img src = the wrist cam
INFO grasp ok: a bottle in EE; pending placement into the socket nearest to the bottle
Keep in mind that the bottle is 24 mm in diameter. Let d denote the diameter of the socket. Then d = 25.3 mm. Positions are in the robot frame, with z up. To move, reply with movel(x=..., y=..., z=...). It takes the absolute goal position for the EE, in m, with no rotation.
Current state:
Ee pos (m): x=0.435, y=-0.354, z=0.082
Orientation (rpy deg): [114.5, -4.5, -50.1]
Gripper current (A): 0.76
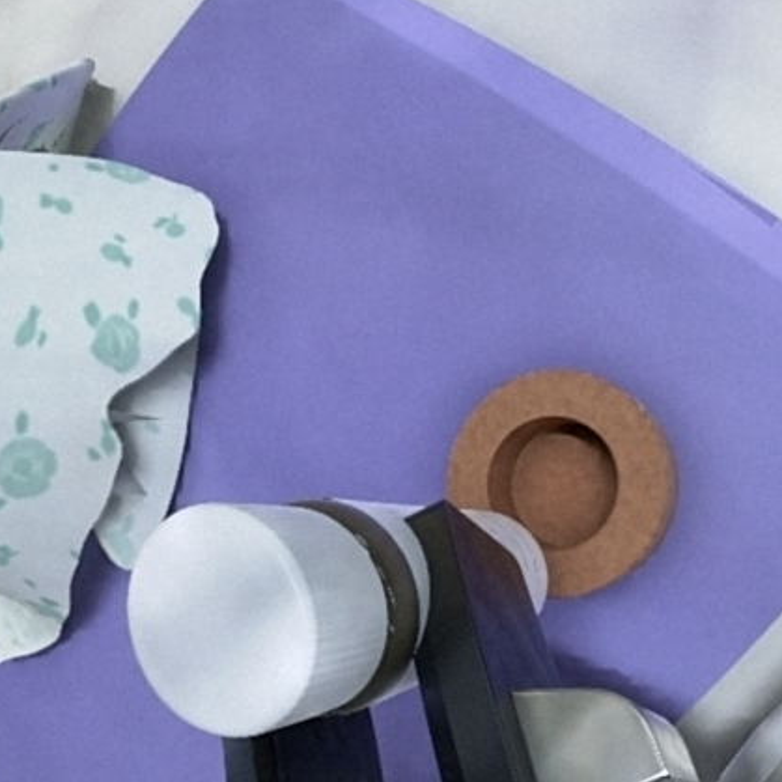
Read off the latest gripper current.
0.76 A
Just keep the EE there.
movel(x=0.435, y=-0.354, z=0.082)
